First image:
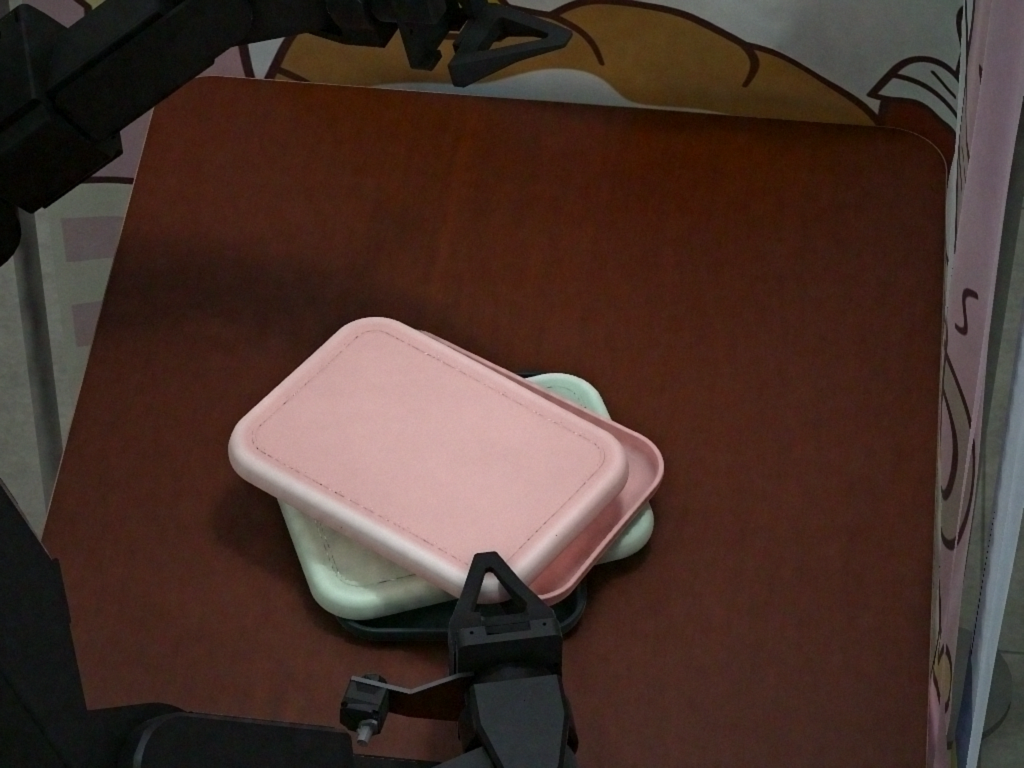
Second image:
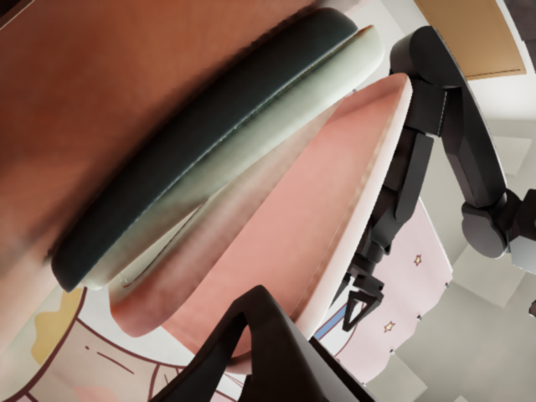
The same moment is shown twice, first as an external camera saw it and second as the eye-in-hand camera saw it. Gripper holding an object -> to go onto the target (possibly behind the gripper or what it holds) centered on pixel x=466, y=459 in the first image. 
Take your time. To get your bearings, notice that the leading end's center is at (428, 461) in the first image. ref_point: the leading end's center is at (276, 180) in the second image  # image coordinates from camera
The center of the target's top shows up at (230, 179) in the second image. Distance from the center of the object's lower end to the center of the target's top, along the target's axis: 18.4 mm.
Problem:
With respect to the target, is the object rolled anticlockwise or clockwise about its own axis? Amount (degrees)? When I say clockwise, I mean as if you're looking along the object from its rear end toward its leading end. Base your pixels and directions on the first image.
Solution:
3° clockwise

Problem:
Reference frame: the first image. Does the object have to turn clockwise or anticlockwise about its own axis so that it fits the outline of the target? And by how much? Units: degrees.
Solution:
3° anticlockwise

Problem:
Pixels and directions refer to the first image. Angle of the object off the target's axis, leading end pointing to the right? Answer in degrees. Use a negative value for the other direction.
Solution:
1

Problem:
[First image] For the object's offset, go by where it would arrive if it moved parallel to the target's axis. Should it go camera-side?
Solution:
No.

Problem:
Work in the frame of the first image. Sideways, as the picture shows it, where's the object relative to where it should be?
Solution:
Too far left

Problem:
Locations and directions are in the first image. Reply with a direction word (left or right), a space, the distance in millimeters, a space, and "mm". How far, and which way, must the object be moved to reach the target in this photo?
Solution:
right 24.9 mm
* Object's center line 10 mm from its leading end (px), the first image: (428, 451)
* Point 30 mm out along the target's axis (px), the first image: (466, 428)
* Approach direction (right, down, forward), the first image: [-0.01, 0.69, 0.72]
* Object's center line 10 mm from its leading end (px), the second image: (285, 191)
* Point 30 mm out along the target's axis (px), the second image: (256, 208)
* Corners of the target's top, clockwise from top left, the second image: (258, 130), (373, 62), (137, 362), (113, 287)
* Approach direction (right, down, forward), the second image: [-0.63, -0.71, -0.31]
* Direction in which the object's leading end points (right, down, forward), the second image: [-0.64, -0.70, -0.31]
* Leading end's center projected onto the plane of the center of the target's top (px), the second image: (259, 160)
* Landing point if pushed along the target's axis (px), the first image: (428, 480)
